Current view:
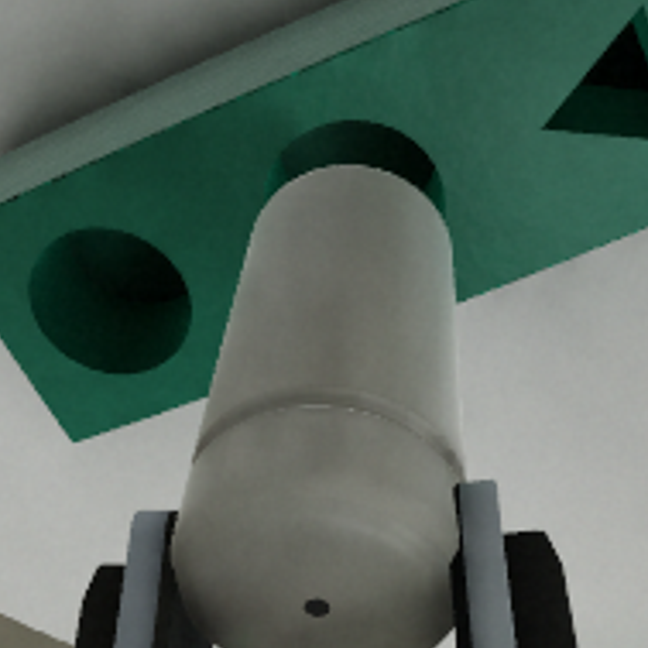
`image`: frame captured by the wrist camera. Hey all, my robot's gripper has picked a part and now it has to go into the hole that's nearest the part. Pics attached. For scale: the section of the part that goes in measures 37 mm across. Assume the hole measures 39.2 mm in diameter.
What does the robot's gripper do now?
Tilt the part's back end 2.2 deg toward the camera, pivoting on its leading end. Move the part 6.2 mm away from the camera. Then push it straight in.

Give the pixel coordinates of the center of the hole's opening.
[354, 205]

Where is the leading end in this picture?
[351, 250]

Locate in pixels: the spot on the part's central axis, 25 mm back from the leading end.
[344, 325]

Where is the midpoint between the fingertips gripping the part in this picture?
[324, 528]

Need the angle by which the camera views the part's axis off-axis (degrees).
29.9

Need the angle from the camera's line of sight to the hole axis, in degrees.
25.3

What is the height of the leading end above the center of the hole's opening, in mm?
32.6

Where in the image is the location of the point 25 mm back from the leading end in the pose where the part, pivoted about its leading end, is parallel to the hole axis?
[346, 320]

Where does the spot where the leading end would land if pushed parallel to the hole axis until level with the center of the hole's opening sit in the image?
[357, 179]

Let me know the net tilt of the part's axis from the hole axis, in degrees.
2.3
